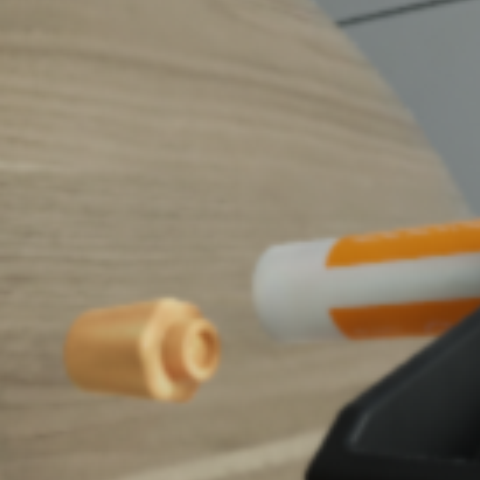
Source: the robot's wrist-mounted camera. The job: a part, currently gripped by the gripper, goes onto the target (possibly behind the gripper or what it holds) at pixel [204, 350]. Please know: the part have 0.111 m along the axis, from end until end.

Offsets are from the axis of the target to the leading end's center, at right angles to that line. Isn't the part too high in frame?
Yes
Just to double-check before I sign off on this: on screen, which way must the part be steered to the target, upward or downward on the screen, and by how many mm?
Downward, 9.6 mm
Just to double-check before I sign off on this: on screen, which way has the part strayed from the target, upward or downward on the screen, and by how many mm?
Upward, 9.6 mm
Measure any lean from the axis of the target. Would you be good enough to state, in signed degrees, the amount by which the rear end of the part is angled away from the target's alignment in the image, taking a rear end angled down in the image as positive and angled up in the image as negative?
-2°
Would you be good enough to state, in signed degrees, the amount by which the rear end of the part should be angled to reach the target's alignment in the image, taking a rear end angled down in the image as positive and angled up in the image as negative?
+2°
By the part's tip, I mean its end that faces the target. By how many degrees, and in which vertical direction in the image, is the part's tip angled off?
2° down
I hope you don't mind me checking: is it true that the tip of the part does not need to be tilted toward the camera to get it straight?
No
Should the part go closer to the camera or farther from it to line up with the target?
Closer
